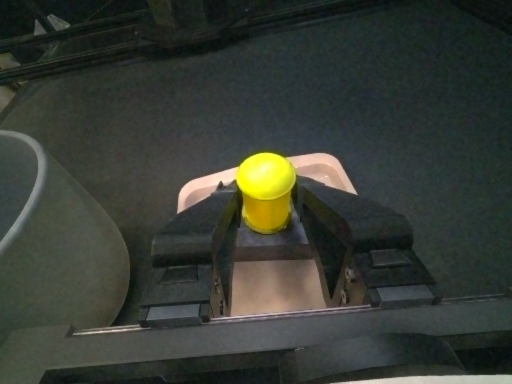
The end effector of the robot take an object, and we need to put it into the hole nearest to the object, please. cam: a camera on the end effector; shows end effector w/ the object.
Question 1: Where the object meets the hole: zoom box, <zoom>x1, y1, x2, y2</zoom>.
<zoom>180, 140, 310, 270</zoom>
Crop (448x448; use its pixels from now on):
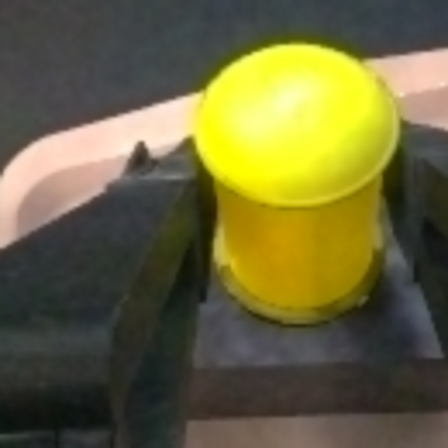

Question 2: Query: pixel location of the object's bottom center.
(299, 247)

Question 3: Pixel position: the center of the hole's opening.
(301, 249)

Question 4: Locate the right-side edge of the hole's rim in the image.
(384, 235)

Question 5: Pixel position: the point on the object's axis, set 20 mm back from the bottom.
(298, 192)

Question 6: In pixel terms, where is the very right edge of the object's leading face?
(382, 235)

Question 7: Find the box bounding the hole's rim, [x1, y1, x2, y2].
[217, 181, 386, 327]

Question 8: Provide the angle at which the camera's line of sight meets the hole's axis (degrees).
31.2

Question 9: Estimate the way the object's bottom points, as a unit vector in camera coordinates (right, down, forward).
[0.05, 0.57, 0.82]

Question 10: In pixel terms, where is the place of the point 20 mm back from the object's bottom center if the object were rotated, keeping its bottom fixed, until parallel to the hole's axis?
(289, 190)

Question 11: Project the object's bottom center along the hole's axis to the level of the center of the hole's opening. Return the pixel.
(301, 258)

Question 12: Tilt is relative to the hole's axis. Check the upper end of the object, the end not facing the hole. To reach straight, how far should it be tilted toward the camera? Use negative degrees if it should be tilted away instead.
-1.9°

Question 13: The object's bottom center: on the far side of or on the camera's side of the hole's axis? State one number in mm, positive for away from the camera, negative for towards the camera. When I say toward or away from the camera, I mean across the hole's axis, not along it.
-2

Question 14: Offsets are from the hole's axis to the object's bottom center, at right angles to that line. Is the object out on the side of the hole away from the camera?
No

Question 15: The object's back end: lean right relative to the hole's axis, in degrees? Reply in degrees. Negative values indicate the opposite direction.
4.3

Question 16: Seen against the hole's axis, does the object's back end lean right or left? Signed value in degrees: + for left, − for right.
-4.3
